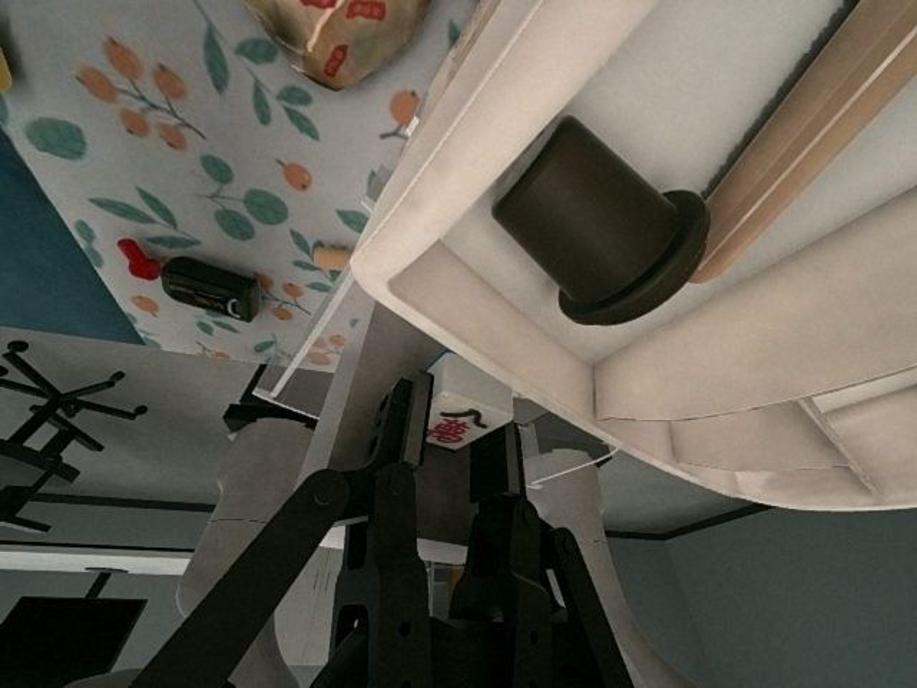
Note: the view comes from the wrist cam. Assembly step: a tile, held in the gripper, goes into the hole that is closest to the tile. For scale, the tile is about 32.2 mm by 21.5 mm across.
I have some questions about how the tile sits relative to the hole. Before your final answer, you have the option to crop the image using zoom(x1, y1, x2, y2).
zoom(380, 340, 550, 510)
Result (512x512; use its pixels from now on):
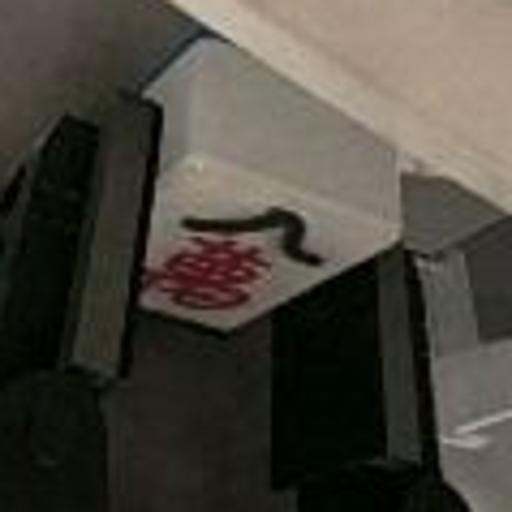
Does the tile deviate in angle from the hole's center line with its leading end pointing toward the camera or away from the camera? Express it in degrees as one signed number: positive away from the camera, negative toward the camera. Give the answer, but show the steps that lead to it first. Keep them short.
If it were straight, the tile would be seen about 42° from end-on
It's seen about 35° from end-on
Its rear end leans 42 - 35 = 7° toward the camera, so its leading end points away from the camera
=> +7
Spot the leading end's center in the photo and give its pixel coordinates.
[147, 242]
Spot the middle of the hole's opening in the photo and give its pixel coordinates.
[144, 241]
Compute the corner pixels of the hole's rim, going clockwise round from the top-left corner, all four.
[60, 139], [231, 211], [229, 344], [37, 279]
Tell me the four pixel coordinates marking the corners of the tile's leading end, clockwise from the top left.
[67, 151], [235, 210], [228, 334], [42, 281]
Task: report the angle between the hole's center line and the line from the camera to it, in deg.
42
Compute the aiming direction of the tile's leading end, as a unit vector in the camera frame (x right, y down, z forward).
[-0.54, 0.51, 0.67]
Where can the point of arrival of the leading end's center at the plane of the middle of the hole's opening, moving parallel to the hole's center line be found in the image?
[140, 247]
